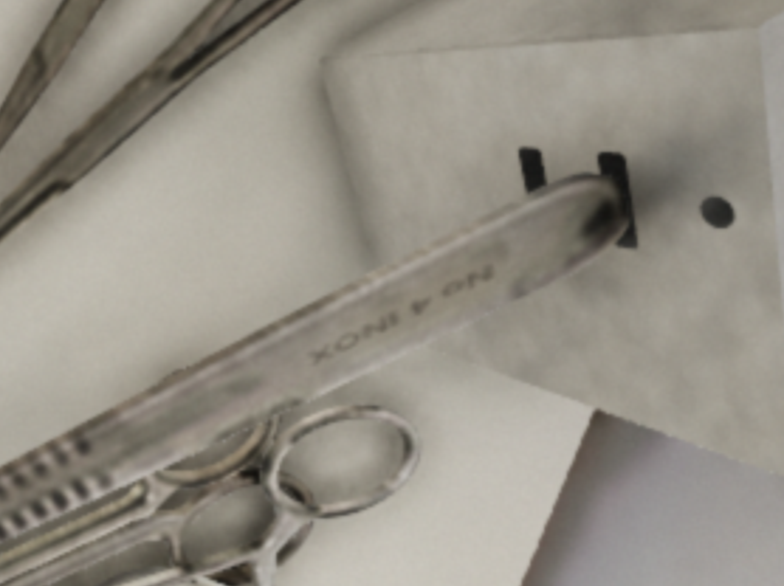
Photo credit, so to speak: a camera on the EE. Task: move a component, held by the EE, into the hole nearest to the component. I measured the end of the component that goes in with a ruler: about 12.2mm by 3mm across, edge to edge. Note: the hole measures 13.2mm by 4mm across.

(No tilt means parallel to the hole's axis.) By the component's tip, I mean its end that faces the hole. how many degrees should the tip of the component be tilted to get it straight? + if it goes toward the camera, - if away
-4°
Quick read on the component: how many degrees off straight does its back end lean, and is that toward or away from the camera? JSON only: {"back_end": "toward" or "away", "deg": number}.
{"back_end": "away", "deg": 4}
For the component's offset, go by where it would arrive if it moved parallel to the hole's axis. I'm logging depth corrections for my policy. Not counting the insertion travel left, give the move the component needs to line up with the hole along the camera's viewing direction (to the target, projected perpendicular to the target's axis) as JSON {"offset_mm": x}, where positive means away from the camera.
{"offset_mm": 2.3}
